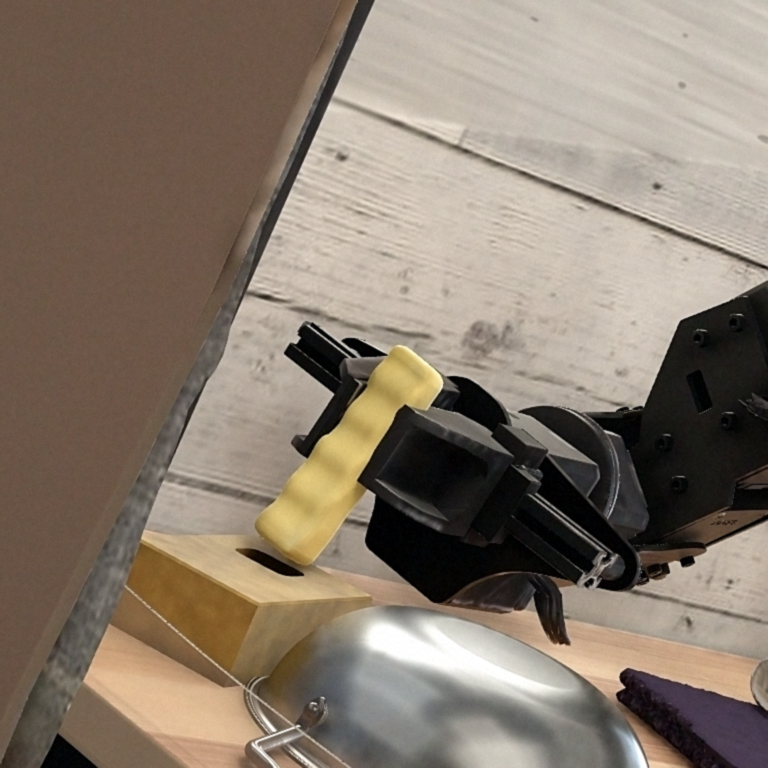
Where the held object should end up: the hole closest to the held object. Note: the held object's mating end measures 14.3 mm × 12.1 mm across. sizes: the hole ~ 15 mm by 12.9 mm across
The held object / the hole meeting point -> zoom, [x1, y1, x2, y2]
[160, 310, 460, 610]
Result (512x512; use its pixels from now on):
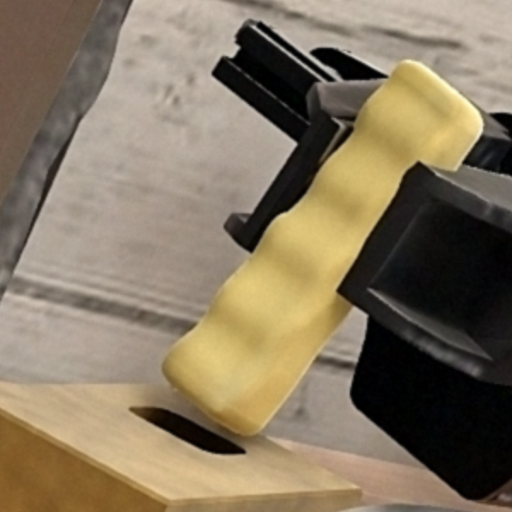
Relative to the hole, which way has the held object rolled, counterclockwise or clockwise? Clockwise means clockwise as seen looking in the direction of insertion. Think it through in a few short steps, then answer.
Across its leading end, its midline runs from (169, 380) to (234, 436)
Matched to the hole, that would run from (166, 378) to (238, 438)
So it's rolled about 10° clockwise
=> Clockwise
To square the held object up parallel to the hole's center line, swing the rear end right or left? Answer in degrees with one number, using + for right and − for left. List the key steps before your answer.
Leading end at (202, 408)
50 mm back along its center line: (427, 112)
If it were straight, that would be at (346, 67)
The difference has a component of 93.0 px right
At about 7.49 px/mm, that's 93.0 / 7.49 = 12.4 mm
Its rear end leans asin(12.4 / 50) = 14° that way, so its leading end points left
=> -14
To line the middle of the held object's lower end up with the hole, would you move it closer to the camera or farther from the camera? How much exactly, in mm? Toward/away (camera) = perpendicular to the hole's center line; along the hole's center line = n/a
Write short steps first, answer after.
Leading end at (202, 408), hole at (187, 430)
Gap along the axis ≈ 3.5 mm
Pushed straight in, it lands at (192, 431)
Its miss has a component of 1.0 px farther from the camera
Scale that way ≈ 1.52 px/mm
Offset = 1.0 / 1.52 = 0.7 mm
=> 0.7 mm closer
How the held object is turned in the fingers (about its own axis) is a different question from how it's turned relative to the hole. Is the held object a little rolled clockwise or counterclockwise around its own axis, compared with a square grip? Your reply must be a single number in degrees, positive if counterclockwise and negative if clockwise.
-6
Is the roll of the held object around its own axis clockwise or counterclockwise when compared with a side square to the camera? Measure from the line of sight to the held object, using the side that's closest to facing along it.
Clockwise
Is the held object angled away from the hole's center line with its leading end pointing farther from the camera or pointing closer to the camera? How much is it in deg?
6° closer
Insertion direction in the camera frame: [-0.39, 0.91, 0.13]
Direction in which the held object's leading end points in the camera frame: [-0.61, 0.80, 0.02]
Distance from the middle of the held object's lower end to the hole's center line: 0.9 mm
